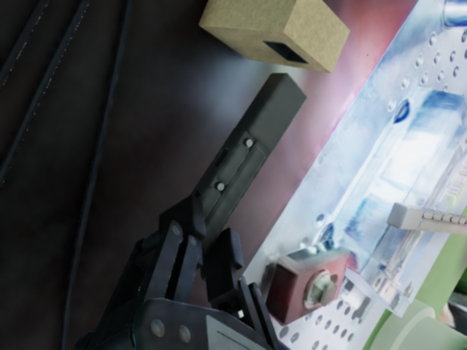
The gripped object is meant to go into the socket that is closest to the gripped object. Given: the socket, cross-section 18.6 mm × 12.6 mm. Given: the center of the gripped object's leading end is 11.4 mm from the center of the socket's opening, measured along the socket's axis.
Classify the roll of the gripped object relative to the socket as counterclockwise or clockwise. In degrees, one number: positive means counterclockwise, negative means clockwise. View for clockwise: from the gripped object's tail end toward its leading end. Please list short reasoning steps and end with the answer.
Across its leading end, its midline runs from (279, 71) to (300, 96)
Matched to the socket, that would run from (281, 71) to (298, 95)
So it's rolled about 10° counterclockwise
=> +10
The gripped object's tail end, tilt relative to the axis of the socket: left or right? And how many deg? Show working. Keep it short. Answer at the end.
Leading end at (290, 84)
50 mm back along its center line: (233, 172)
If it were straight, that would be at (248, 181)
The difference has a component of 17.9 px left
At about 2.14 px/mm, that's 17.9 / 2.14 = 8.4 mm
Its tail end leans asin(8.4 / 50) = 10° that way, so its leading end points right
=> left, 10°
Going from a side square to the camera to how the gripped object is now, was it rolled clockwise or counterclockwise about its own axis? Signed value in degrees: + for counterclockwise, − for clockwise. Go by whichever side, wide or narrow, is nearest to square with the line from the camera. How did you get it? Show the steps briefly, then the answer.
Across its leading end, its midline runs from (279, 71) to (300, 96)
Square to the camera, that would run from (274, 73) to (306, 94)
So it's rolled about 34° clockwise
=> -34
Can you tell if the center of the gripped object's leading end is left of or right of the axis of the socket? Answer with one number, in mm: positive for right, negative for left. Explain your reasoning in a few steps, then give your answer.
Leading end at (290, 84), socket at (285, 52)
Gap along the axis ≈ 11.4 mm
Pushed straight in, it lands at (299, 61)
Its miss has a component of 16.4 px right
Scale that way ≈ 2.16 px/mm
Offset = 16.4 / 2.16 = 7.6 mm
=> +7.6
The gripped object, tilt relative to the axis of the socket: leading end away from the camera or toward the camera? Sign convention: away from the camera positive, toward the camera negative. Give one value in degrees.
+12
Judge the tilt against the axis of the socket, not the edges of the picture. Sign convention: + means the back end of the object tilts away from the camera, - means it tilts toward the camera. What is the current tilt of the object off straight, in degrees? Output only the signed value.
-12
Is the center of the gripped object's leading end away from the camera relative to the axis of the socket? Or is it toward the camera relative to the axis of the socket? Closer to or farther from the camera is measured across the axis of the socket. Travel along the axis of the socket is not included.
away
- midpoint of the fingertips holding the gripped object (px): (200, 224)
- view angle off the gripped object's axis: 66°
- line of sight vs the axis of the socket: 75°
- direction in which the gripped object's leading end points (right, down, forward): [0.54, -0.83, 0.14]
